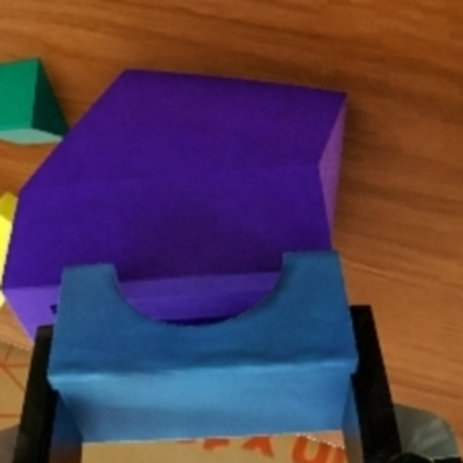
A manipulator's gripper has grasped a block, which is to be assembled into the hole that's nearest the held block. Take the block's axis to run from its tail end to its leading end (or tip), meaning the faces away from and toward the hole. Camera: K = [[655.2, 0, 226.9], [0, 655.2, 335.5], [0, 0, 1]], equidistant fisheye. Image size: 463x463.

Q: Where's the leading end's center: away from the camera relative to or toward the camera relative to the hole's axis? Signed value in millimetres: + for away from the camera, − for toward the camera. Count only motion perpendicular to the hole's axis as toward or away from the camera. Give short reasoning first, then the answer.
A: Leading end at (204, 297), hole at (171, 327)
Gap along the axis ≈ 9.6 mm
Pushed straight in, it lands at (204, 264)
Its miss has a component of 62.3 px toward the camera
Scale that way ≈ 2.15 px/mm
Offset = 62.3 / 2.15 = 29.0 mm
So: -29.0
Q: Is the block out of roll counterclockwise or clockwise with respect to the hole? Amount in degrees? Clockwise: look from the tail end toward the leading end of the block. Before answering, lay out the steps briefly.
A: Across its leading end, its midline runs from (78, 305) to (334, 290)
Matched to the hole, that would run from (78, 307) to (334, 289)
So it's rolled about 1° clockwise
So: Clockwise, 1°
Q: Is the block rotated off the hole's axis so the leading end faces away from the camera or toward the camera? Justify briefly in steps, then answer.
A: Leading end at (204, 297)
20 mm back along its center line: (205, 370)
If it were straight, that would be at (206, 374)
The difference has a component of 3.9 px toward the camera
At about 2.13 px/mm, that's 3.9 / 2.13 = 1.8 mm
Its tail end leans asin(1.8 / 20) = 5° that way, so its leading end points away from the camera
So: Away
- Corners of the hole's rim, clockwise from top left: (48, 305), (283, 288), (283, 347), (78, 359)
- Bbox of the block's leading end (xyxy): [62, 247, 339, 341]
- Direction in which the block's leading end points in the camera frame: [-0.03, -0.81, 0.58]
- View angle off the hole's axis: 59°
